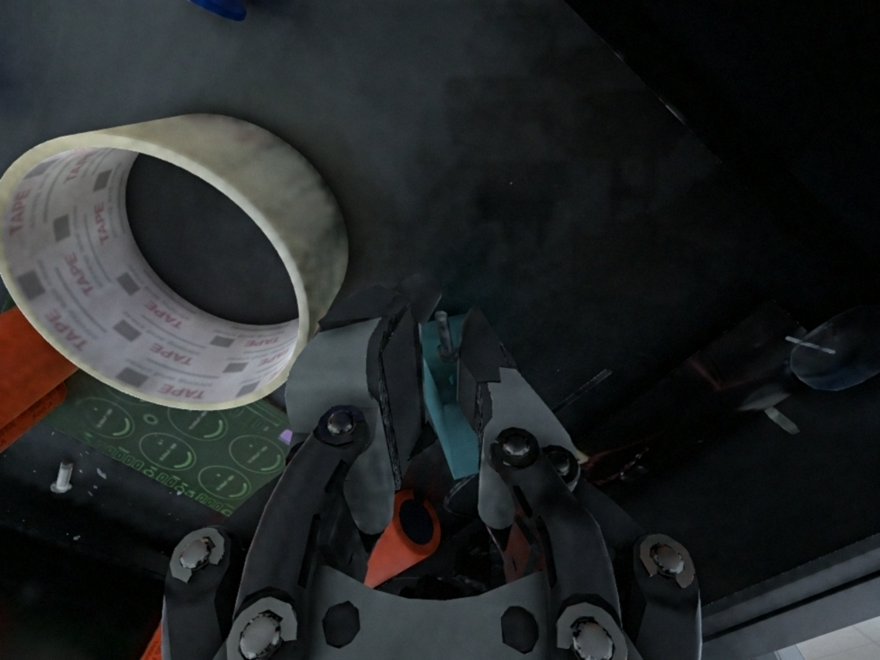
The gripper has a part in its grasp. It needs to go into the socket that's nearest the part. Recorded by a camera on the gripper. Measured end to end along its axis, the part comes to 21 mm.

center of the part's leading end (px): [449, 355]
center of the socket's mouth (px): [462, 379]
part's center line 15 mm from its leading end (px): [443, 327]
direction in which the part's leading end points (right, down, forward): [0.13, 0.61, 0.78]
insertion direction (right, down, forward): [0.11, 0.85, 0.52]
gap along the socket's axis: 6.9 mm
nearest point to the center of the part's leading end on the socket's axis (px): [461, 362]
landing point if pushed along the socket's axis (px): [451, 372]
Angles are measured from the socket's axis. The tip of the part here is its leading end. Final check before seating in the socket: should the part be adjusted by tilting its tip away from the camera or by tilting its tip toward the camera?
It should be adjusted by tilting its tip 20° toward the camera.
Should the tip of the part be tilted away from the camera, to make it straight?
No
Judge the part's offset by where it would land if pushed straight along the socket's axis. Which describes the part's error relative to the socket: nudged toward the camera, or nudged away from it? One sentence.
It's nudged away from the camera.
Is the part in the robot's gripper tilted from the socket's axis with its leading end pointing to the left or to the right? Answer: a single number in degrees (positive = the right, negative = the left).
+2
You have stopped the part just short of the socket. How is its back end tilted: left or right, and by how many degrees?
Left, 2°
